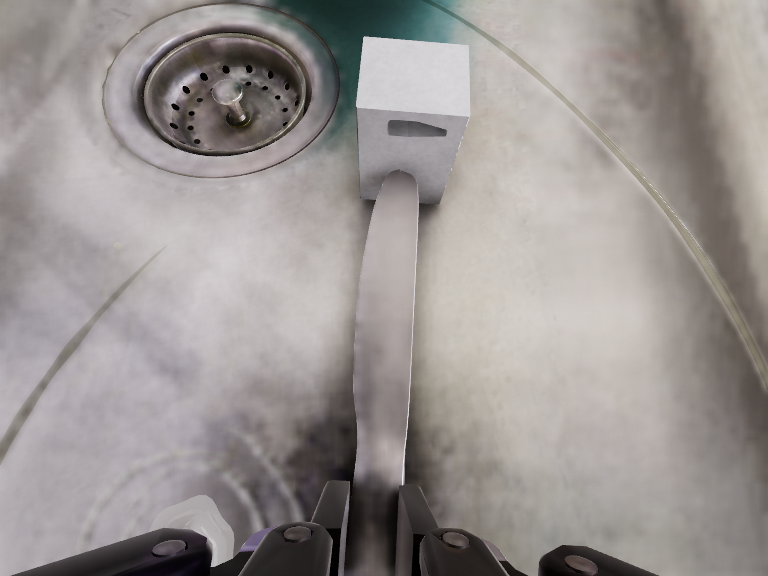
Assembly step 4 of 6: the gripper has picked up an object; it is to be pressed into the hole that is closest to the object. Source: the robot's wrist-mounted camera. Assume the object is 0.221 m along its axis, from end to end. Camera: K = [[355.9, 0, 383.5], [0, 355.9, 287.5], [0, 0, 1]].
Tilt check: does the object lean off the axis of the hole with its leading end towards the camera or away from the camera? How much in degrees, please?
0 degrees

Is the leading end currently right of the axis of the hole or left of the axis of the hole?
Left

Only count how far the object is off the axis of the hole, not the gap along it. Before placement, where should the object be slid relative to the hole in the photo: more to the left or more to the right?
It should be slid more to the right.

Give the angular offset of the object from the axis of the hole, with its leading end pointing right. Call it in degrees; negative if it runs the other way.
1

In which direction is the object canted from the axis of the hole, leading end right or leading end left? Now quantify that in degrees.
1 degree right

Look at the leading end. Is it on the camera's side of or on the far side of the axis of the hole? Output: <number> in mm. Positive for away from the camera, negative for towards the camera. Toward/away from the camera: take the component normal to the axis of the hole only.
20

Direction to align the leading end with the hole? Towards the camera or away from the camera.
Towards

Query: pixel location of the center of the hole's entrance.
(417, 129)

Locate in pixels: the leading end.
(400, 170)

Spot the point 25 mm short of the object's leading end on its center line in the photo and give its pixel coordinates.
(396, 228)

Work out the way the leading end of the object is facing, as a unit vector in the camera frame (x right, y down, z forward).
[0.07, -0.94, 0.32]

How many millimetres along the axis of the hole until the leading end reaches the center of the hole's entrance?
0 mm

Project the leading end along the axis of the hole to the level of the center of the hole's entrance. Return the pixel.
(400, 168)

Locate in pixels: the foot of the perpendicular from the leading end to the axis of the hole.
(417, 131)

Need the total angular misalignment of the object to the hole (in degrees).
1
